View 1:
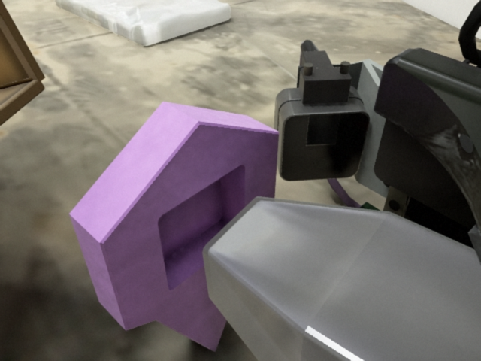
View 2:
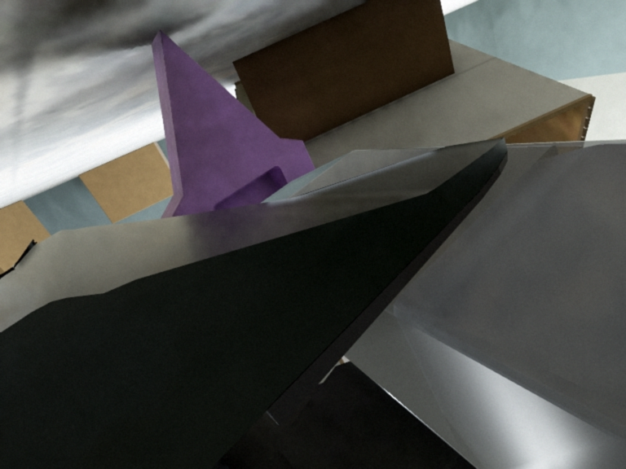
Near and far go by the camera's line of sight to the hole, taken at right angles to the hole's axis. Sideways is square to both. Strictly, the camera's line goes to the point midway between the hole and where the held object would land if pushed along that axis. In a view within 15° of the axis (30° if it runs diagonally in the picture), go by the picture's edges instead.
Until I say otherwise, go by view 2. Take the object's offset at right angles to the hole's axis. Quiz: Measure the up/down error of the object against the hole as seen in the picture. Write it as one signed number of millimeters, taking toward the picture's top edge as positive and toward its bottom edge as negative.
-0.7 mm
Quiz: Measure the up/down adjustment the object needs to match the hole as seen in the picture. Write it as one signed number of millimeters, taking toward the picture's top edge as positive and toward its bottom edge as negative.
+0.7 mm
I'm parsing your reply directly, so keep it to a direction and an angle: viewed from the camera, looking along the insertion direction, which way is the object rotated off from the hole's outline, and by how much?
counterclockwise 3°
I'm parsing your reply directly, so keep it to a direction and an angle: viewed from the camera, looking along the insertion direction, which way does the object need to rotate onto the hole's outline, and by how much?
clockwise 3°
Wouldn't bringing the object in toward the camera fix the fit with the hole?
Yes
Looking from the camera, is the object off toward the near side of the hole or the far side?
Far side
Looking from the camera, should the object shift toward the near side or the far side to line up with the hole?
Near side
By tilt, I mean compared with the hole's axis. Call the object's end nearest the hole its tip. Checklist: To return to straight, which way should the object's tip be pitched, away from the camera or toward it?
The tip should be pitched 4° toward the camera.
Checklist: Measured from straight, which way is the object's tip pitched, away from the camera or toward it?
The tip is pitched 4° away from the camera.
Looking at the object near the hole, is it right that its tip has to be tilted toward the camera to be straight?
Yes
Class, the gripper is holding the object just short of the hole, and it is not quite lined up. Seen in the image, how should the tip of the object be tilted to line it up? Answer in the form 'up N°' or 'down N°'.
down 5°
